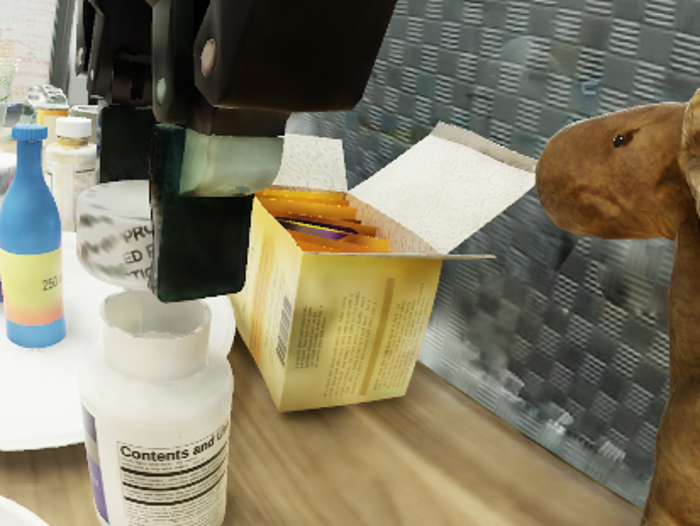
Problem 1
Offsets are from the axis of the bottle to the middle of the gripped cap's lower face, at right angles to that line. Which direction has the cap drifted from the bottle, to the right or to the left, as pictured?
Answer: It has drifted to the left.

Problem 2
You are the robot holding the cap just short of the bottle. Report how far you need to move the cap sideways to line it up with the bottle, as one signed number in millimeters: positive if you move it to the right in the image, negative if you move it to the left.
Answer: +1.9 mm
